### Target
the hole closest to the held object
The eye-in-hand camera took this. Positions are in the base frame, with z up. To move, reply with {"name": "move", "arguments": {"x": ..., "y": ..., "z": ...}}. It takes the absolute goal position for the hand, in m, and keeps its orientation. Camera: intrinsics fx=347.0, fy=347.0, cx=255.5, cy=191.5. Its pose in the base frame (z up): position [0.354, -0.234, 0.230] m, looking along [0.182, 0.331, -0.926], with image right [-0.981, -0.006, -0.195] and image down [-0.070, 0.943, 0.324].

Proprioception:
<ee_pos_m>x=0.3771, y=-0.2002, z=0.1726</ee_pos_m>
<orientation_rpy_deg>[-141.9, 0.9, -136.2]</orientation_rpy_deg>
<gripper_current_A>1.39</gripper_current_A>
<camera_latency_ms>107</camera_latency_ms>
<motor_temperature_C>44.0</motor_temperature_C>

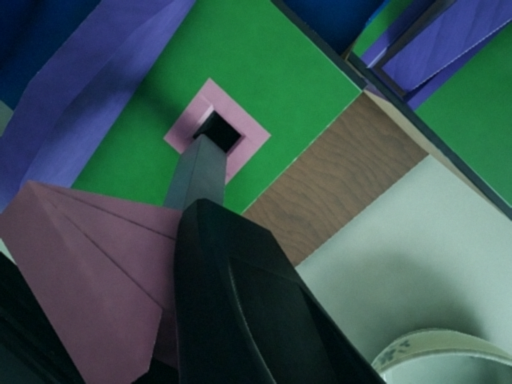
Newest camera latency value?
107 ms
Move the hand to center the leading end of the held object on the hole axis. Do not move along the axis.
{"name": "move", "arguments": {"x": 0.3743, "y": -0.2040, "z": 0.1726}}
